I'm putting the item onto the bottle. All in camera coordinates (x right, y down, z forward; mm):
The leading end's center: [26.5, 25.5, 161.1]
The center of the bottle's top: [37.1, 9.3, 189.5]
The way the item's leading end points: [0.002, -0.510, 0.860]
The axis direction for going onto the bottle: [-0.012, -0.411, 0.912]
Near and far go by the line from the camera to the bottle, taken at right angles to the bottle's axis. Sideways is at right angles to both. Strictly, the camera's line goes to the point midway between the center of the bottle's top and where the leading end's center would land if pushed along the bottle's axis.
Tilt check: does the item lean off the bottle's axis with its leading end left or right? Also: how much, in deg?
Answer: 3° right
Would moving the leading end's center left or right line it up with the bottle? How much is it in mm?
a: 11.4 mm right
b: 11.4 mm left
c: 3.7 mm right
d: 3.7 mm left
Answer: a
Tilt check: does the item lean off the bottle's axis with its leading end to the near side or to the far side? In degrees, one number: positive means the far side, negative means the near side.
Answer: -6
